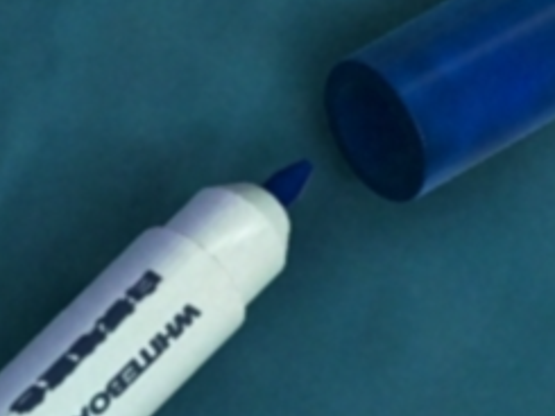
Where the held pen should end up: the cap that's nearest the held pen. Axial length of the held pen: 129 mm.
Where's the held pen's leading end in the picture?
(306, 165)

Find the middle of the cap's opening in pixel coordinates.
(371, 133)

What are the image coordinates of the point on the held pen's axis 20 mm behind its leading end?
(193, 277)

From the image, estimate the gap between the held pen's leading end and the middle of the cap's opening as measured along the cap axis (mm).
11 mm

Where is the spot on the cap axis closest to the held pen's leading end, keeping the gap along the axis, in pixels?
(292, 178)

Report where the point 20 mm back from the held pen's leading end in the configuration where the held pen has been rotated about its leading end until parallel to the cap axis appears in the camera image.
(162, 247)

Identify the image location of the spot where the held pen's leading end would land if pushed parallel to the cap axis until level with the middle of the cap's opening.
(387, 118)

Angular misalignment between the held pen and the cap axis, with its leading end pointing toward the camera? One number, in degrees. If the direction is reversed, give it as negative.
-7

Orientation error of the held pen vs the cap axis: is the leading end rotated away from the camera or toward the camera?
Away

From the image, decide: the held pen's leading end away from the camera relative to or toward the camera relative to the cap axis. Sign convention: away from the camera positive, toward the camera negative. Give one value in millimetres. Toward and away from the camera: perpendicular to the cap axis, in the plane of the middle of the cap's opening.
-5

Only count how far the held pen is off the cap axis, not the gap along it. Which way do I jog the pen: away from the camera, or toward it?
away

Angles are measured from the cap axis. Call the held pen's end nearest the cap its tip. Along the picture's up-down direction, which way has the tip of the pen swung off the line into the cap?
Upward

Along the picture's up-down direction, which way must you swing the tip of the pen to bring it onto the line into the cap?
Downward

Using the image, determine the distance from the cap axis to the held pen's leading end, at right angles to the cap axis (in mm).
5 mm
